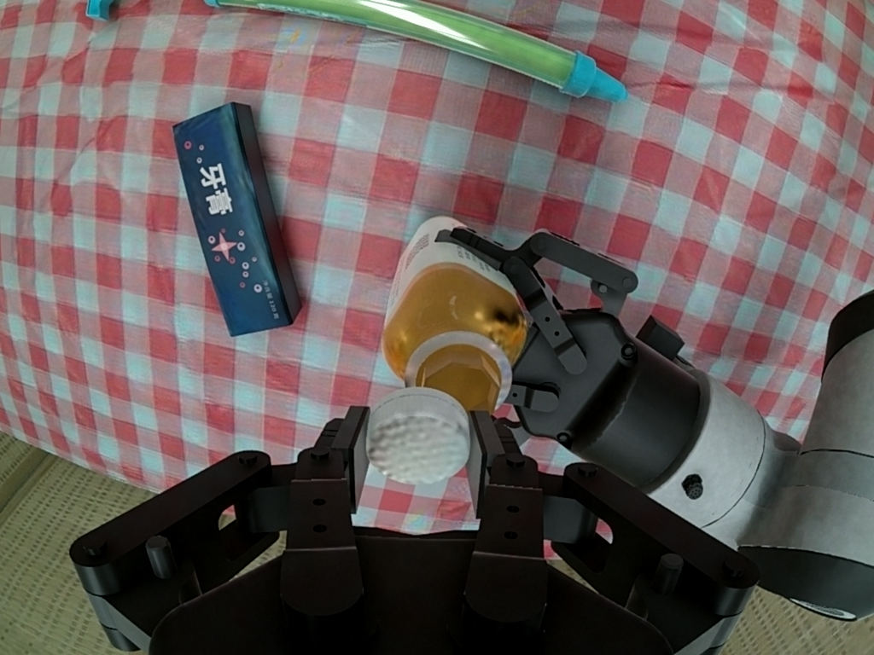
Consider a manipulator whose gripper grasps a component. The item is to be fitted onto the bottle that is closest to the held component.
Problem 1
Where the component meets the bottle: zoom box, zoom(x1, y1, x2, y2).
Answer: zoom(290, 300, 560, 570)
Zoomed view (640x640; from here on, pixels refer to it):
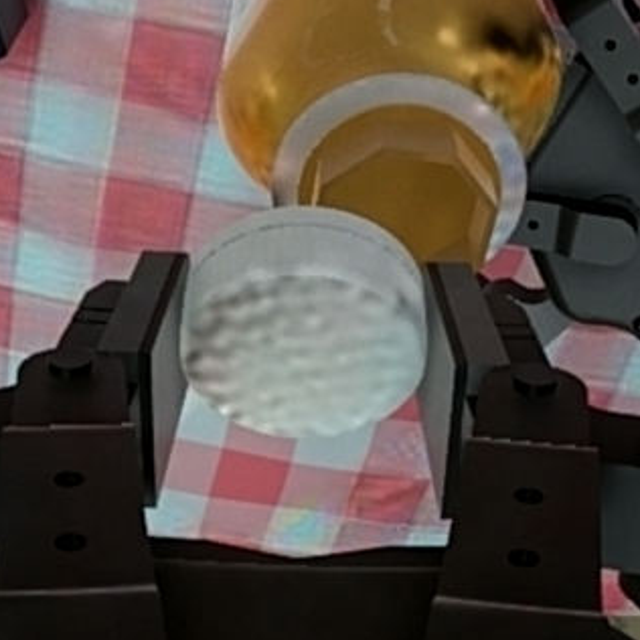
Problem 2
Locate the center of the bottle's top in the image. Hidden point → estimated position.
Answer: (403, 229)
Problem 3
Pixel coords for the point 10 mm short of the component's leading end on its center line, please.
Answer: (303, 345)
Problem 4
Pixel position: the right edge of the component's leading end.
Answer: (423, 295)
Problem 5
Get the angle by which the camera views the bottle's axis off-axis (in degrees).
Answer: 33.8°
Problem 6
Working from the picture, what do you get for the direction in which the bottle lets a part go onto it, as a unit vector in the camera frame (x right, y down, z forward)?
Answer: [-0.01, -0.42, 0.91]
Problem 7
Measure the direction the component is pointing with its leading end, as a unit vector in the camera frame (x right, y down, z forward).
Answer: [-0.01, -0.50, 0.87]
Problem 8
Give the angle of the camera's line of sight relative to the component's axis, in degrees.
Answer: 42.5°
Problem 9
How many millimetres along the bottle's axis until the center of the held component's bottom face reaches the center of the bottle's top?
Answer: 11 mm
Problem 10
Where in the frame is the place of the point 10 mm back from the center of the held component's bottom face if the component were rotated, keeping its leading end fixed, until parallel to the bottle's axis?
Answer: (303, 341)
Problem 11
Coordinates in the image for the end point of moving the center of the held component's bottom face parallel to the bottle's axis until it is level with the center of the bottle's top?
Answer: (306, 258)
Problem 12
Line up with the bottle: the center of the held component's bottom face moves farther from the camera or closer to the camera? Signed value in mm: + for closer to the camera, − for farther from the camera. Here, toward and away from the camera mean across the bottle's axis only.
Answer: 5
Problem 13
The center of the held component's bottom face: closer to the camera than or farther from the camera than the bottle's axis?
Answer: farther
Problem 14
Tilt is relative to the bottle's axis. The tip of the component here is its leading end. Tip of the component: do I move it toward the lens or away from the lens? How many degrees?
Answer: Away from the lens, 5.1°
